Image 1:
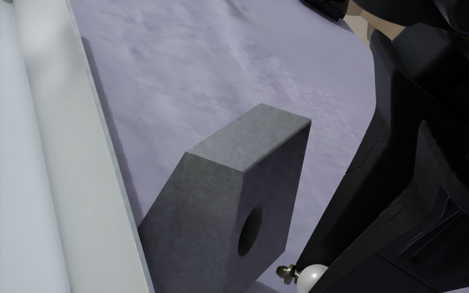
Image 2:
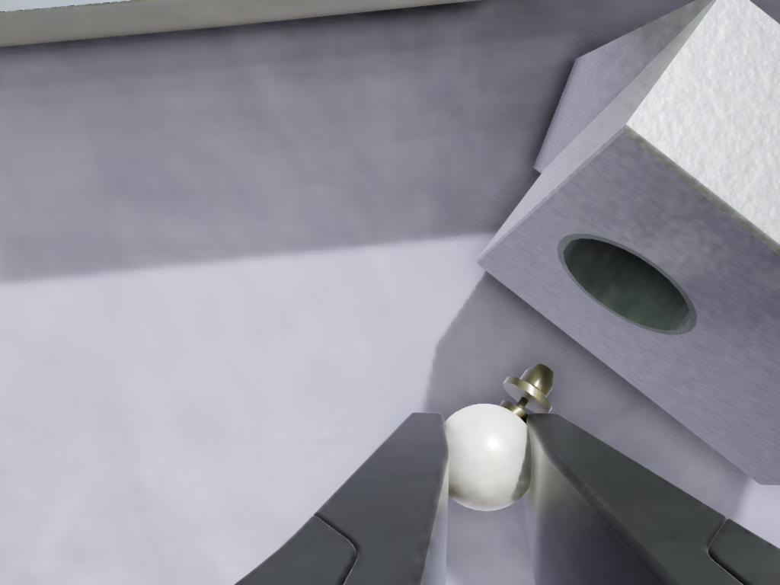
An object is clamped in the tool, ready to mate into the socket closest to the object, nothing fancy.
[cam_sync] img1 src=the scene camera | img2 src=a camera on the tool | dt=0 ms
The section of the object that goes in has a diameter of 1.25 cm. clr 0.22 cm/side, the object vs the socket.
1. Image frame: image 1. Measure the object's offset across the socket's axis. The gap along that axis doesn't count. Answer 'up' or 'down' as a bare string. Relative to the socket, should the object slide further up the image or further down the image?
up
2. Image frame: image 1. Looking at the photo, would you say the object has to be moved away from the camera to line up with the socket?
No
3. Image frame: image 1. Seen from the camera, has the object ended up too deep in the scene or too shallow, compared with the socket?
Too deep
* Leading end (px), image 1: [277, 269]
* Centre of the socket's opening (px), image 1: [250, 231]
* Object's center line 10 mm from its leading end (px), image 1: [305, 280]
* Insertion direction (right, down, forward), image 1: [-0.89, -0.31, 0.34]
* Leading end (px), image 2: [546, 368]
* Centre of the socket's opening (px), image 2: [624, 285]
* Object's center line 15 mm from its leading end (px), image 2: [480, 463]
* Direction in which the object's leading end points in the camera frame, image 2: [0.60, -0.76, 0.27]
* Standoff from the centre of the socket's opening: 11 mm
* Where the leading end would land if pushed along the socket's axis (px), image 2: [593, 301]
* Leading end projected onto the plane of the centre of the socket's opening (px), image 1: [245, 257]
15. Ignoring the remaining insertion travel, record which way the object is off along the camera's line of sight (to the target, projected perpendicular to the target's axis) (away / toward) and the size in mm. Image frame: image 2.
Away, 9 mm
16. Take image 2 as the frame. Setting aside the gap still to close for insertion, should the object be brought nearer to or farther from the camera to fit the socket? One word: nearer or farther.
nearer
